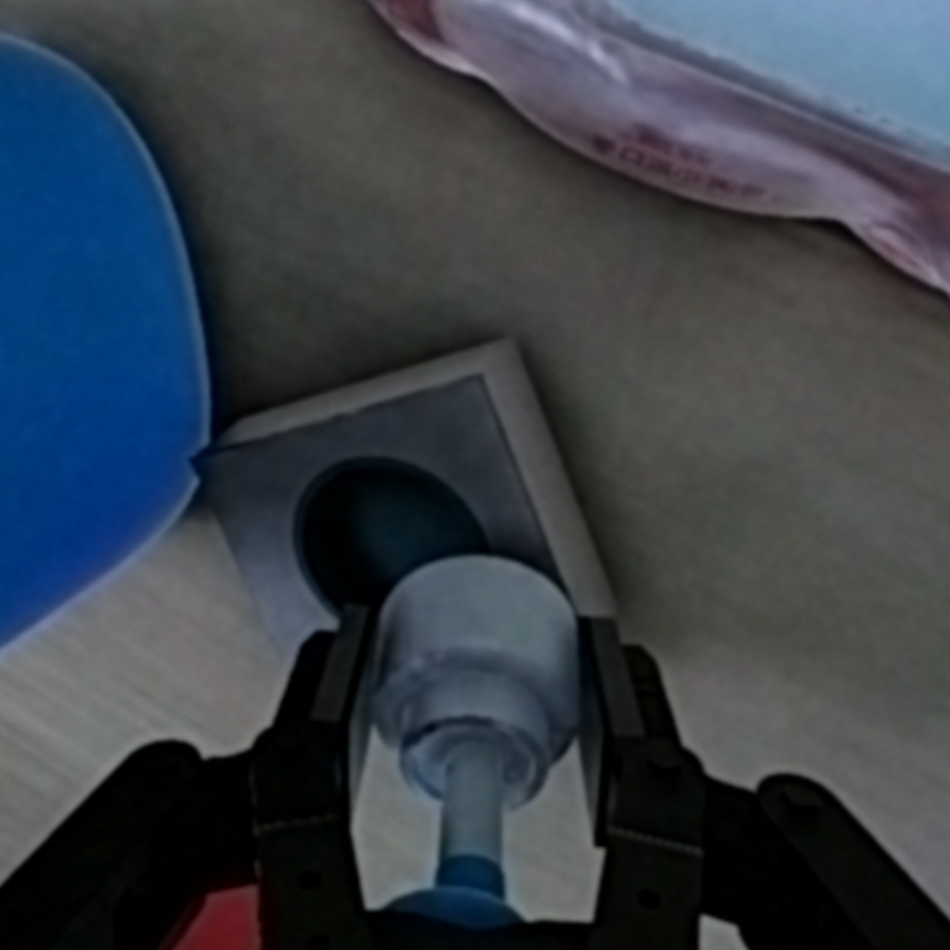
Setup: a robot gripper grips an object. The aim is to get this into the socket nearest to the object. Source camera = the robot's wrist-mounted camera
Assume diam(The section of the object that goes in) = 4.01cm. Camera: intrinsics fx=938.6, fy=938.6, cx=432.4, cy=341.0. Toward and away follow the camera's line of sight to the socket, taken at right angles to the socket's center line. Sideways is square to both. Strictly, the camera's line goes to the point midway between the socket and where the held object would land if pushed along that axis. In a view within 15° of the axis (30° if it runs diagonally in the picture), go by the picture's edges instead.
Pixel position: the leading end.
[477, 632]
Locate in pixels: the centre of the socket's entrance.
[388, 555]
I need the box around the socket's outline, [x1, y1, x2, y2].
[301, 466, 481, 639]
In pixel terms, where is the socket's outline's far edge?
[351, 620]
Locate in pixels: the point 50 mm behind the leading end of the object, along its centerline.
[472, 866]
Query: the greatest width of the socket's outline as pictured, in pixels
194 px
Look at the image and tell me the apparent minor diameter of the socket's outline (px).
156 px
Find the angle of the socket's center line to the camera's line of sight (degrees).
37°
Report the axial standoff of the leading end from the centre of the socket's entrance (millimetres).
6.5 mm
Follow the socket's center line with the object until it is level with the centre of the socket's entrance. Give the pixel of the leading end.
[486, 614]
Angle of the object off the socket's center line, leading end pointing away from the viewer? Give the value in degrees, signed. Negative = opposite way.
-1
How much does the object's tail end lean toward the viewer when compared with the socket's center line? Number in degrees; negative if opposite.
-1
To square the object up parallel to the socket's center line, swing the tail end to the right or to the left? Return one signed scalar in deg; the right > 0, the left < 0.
-18
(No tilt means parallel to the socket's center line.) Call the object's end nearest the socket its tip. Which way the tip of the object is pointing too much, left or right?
It points too much to the left.
